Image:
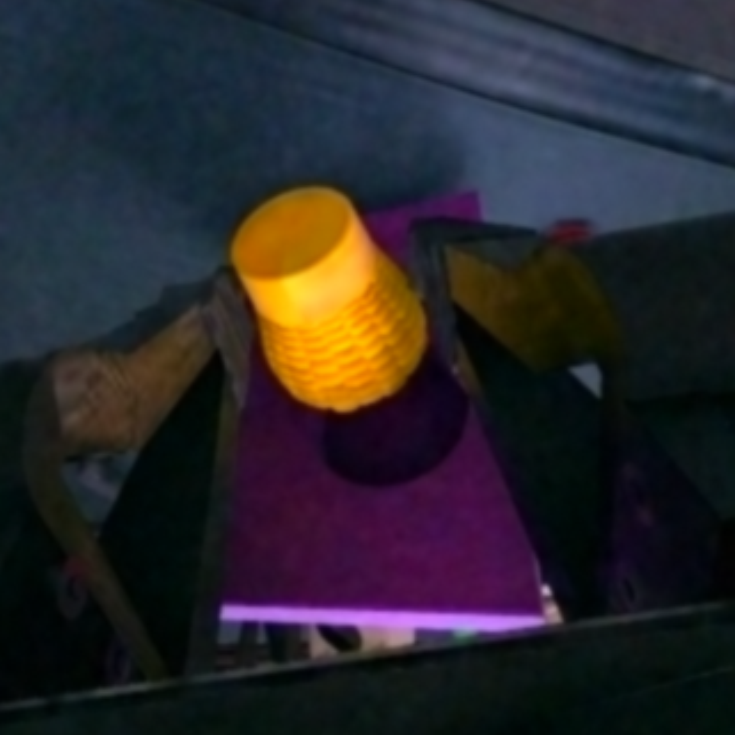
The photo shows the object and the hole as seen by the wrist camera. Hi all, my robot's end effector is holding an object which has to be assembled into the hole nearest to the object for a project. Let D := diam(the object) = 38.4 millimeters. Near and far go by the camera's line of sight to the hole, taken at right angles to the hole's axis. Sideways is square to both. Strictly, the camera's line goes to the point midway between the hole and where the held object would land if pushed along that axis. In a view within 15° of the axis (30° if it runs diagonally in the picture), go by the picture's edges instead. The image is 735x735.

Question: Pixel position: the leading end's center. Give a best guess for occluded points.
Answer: (350, 343)

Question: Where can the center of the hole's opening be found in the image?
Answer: (383, 404)

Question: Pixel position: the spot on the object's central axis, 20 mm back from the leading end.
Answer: (323, 292)

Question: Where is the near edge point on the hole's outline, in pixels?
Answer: (423, 475)

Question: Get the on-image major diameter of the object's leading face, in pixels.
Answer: 153

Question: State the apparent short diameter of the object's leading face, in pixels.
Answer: 120

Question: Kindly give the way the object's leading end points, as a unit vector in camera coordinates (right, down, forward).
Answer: [0.36, 0.64, 0.68]

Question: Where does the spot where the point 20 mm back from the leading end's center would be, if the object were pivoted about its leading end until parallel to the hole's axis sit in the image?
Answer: (323, 293)

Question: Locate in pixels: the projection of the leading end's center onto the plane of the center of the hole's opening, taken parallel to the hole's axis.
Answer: (367, 372)

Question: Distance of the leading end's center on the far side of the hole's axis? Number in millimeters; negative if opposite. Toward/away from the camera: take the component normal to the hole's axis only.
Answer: 10.6

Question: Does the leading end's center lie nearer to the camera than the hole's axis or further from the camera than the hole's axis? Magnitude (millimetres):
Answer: 10.6 mm further
